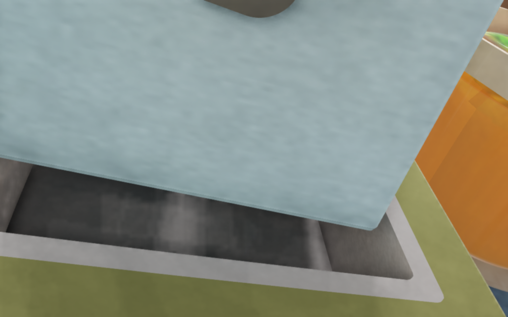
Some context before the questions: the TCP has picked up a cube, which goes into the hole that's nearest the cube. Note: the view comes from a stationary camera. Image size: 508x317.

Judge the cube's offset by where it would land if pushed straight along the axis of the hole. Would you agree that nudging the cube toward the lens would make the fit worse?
No
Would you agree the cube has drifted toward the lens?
No
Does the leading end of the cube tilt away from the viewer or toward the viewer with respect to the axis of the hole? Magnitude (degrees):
0°
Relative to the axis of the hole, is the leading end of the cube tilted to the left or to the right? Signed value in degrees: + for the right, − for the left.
1
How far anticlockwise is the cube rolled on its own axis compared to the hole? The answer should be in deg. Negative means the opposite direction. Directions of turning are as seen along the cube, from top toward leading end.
-5
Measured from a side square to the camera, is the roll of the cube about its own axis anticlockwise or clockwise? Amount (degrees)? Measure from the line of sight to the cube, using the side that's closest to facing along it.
anticlockwise, 1°
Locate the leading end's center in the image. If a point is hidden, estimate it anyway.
(198, 96)
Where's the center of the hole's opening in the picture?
(205, 127)
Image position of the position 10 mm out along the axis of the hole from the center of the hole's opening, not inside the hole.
(216, 87)
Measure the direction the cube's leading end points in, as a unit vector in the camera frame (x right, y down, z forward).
[-0.26, 0.78, 0.57]
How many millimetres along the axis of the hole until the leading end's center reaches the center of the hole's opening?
1.6 mm
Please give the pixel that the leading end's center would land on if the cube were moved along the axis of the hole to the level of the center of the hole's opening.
(197, 101)
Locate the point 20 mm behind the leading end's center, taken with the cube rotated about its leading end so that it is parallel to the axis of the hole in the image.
(218, 13)
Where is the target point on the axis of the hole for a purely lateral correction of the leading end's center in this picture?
(207, 121)
